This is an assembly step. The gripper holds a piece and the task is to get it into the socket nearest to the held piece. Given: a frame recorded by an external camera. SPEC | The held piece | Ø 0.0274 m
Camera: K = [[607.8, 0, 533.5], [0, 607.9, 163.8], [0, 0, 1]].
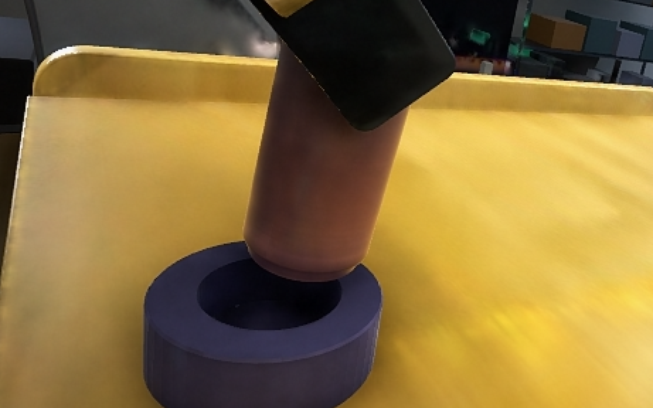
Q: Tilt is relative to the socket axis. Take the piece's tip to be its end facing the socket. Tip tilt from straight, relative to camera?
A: 3° away from the camera.

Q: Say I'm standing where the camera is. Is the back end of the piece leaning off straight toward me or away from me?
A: Toward

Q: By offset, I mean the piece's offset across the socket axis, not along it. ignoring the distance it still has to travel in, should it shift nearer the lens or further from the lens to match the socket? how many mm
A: nearer the lens, 9.6 mm

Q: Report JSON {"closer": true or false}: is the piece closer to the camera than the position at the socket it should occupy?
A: {"closer": false}

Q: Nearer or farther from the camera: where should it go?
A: nearer

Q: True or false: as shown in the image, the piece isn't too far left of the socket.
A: True

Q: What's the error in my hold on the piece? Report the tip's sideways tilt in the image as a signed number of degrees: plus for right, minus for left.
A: -6°
